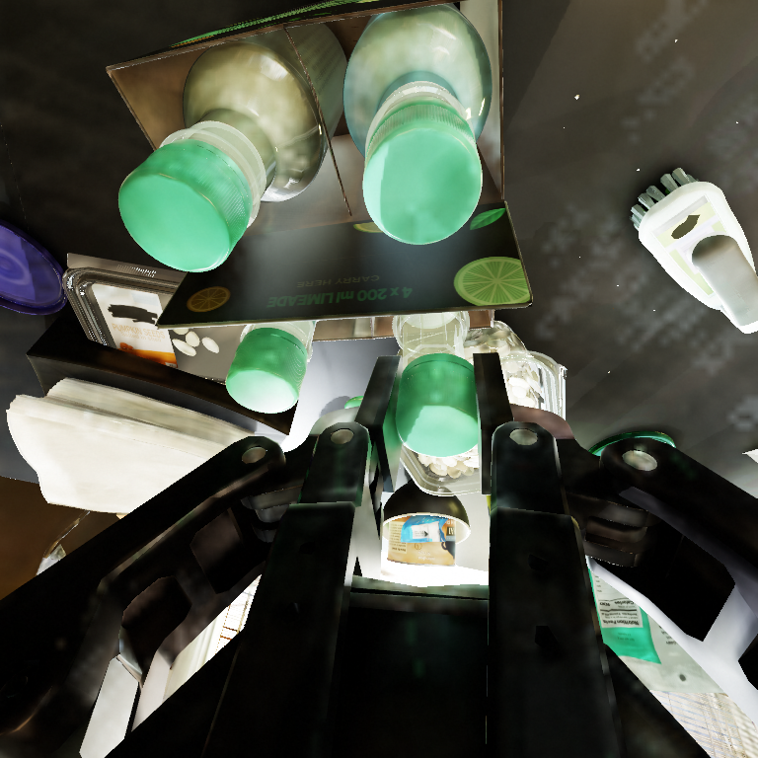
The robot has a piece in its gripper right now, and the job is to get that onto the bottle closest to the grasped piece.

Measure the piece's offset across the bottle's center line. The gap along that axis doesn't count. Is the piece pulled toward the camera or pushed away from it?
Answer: pushed
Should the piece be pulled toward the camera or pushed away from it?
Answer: pulled
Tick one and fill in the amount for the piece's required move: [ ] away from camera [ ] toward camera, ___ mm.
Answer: Toward camera, 2.6 mm
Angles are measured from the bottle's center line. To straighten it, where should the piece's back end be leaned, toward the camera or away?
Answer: It should be leaned away from the camera.
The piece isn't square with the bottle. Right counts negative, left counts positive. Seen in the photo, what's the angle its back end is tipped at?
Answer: 5°
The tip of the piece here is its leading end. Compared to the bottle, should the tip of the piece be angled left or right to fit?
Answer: Left.
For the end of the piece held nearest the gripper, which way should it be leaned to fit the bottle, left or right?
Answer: right
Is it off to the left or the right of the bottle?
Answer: right
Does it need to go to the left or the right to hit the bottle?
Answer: left
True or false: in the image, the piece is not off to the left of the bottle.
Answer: True
